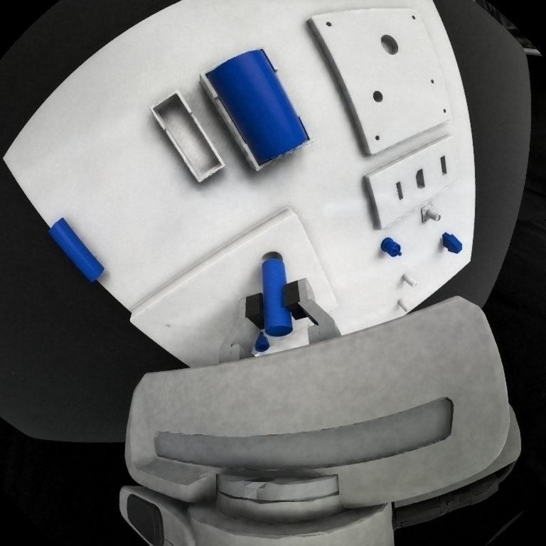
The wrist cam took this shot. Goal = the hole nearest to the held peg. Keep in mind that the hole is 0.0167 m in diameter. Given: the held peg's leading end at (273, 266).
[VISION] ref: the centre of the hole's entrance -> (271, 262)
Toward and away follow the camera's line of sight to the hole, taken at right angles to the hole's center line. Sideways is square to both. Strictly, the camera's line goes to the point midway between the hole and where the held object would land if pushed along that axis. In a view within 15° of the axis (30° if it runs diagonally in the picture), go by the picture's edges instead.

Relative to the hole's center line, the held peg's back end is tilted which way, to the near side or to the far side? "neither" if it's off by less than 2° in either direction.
Far side
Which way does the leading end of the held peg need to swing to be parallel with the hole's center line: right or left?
Left
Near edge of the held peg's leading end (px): (268, 259)
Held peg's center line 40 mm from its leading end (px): (277, 317)
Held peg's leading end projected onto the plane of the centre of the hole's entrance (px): (270, 261)
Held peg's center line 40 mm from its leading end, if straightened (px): (292, 302)
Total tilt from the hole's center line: 21°
